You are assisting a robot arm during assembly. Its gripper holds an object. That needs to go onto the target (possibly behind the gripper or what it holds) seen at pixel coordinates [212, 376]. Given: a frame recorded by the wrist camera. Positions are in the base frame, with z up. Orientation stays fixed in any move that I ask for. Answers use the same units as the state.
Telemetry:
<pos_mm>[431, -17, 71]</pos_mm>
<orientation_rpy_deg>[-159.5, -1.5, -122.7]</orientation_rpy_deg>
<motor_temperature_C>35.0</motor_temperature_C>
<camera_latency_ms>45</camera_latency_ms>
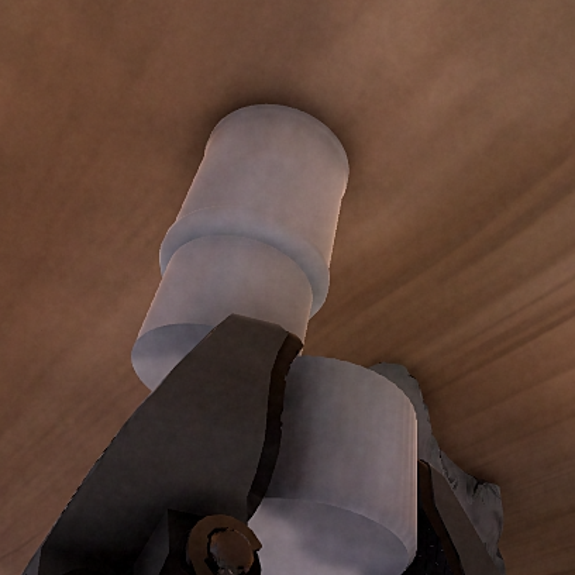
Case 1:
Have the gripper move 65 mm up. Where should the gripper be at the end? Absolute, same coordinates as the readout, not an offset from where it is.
[431, -17, 136]
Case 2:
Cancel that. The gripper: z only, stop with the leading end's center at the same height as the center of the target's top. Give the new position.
[431, -17, 66]
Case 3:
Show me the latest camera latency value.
45 ms
